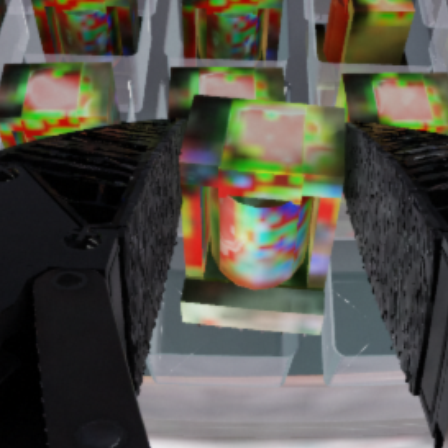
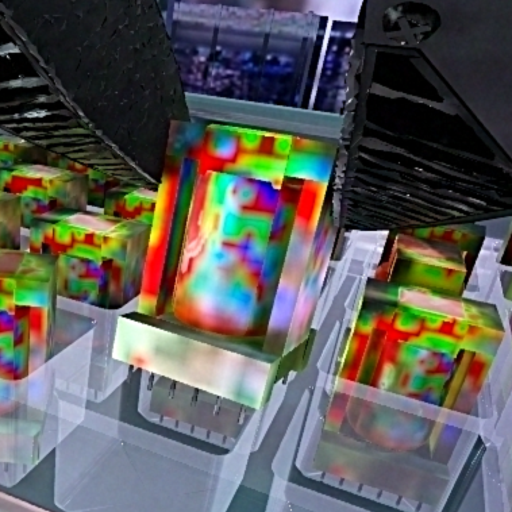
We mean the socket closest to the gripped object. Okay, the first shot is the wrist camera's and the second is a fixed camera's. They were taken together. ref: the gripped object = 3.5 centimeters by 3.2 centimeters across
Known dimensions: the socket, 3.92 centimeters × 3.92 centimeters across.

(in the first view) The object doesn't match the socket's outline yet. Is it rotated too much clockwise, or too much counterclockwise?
It's rotated too much clockwise.
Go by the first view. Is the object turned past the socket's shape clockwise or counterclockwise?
clockwise
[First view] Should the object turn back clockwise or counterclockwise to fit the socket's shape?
counterclockwise
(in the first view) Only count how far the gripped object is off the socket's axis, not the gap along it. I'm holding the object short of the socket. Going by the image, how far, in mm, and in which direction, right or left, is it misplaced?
9.5 mm, right
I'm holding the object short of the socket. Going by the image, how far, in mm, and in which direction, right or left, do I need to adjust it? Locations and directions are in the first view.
9.5 mm, left
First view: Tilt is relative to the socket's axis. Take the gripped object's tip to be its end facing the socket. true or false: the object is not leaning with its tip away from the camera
true
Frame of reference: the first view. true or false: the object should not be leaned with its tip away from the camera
false
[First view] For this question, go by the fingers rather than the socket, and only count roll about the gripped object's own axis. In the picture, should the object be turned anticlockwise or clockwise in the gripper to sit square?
anticlockwise
